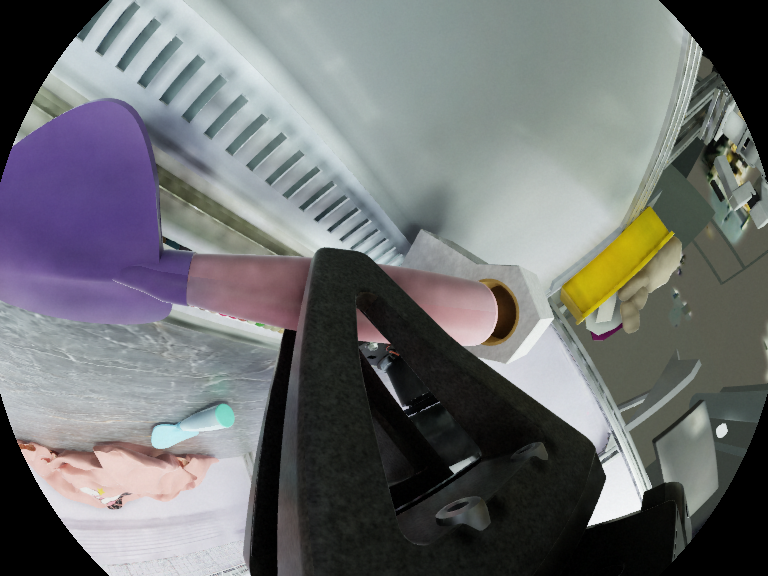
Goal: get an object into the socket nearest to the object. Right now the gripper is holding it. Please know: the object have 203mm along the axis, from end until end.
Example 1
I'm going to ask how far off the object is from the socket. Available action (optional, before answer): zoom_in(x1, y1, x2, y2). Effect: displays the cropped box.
zoom_in(210, 160, 580, 530)
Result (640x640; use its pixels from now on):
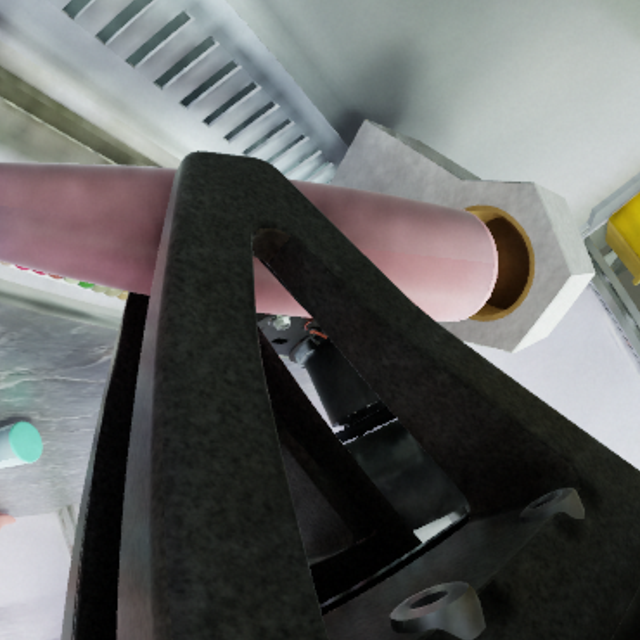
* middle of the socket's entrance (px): (481, 262)
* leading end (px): (455, 262)
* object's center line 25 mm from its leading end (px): (384, 260)
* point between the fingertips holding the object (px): (197, 231)
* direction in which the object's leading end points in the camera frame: [0.83, 0.08, 0.56]
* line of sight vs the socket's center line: 23.3°
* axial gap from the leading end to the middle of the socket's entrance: 1.61 cm
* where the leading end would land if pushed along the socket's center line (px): (481, 263)
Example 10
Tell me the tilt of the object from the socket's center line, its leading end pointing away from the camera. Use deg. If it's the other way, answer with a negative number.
-10.9
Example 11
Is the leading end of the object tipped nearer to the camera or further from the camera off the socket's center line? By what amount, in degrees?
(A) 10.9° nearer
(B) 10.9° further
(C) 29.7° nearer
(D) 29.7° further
A
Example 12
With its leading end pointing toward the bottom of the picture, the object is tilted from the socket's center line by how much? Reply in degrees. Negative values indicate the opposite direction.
0.6
